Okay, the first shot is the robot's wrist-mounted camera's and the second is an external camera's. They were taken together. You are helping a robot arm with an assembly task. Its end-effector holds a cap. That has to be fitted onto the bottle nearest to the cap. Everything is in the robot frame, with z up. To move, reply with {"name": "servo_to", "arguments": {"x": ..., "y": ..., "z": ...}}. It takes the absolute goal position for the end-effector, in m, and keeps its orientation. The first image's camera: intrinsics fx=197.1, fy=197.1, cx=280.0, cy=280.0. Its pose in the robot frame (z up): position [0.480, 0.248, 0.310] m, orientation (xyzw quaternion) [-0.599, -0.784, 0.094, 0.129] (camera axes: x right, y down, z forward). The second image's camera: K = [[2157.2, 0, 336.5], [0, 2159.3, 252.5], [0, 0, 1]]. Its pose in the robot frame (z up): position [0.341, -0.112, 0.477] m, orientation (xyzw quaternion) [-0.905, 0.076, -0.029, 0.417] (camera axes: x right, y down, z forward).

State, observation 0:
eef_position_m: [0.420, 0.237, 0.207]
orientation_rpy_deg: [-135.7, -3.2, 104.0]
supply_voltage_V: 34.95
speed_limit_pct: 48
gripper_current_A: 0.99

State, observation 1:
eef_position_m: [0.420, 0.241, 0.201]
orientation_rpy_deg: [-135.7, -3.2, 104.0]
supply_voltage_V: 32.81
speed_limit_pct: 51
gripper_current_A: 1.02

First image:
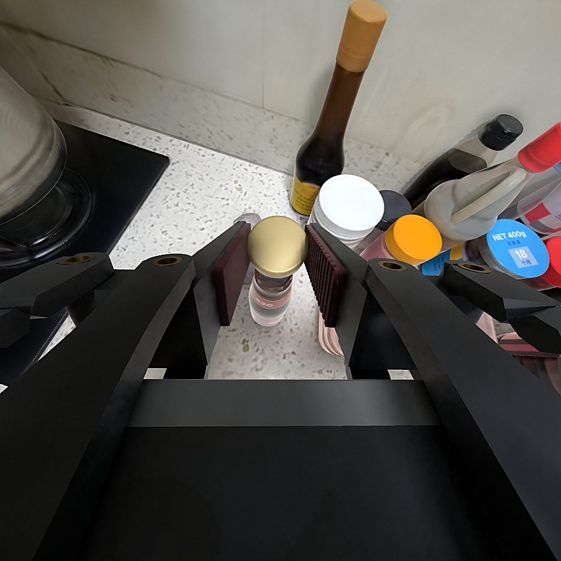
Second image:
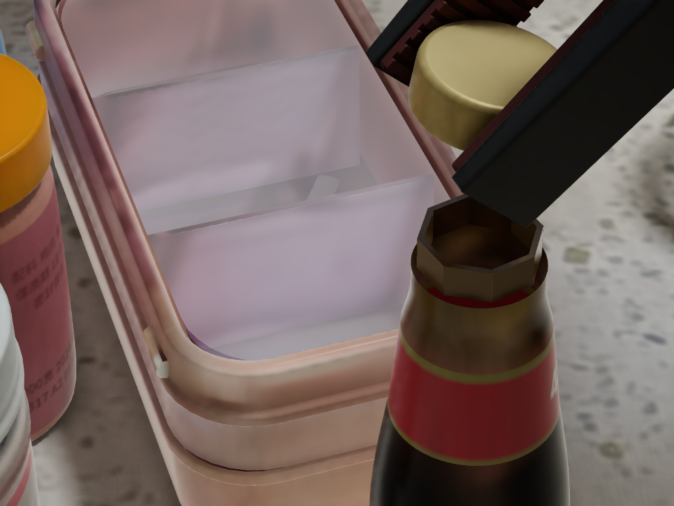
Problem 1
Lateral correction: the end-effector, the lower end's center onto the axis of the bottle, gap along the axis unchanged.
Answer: {"name": "servo_to", "arguments": {"x": 0.420, "y": 0.241, "z": 0.201}}
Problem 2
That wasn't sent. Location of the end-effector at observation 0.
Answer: [0.420, 0.237, 0.207]
